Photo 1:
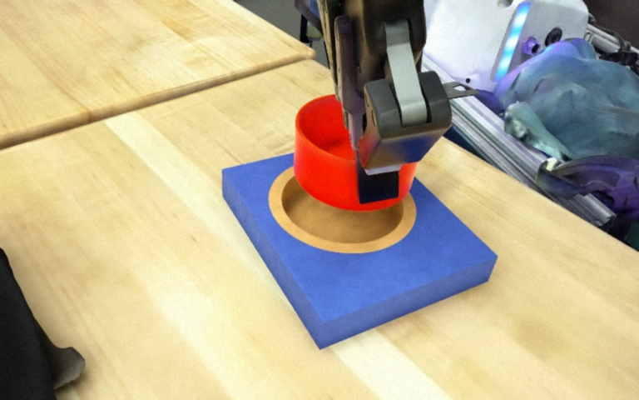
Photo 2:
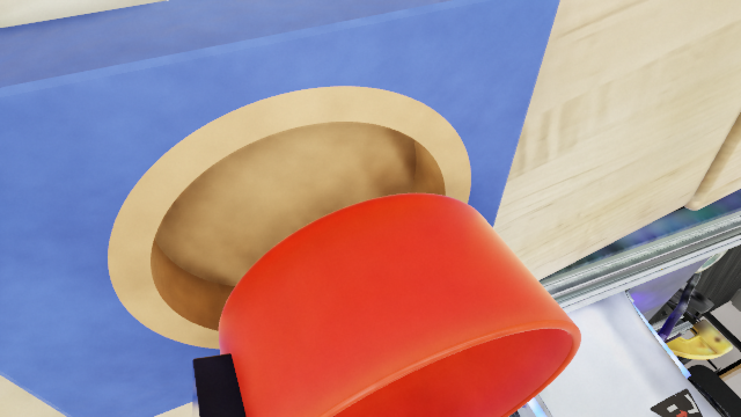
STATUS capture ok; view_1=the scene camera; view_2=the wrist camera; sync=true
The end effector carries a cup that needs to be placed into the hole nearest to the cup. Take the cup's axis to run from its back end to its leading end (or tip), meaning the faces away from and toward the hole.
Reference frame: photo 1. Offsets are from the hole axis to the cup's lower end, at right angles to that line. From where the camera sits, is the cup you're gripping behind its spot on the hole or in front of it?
Behind
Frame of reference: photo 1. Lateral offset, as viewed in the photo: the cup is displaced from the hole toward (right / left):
Right
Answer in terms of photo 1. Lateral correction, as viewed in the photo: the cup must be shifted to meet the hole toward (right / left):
Left
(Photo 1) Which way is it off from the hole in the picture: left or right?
Right
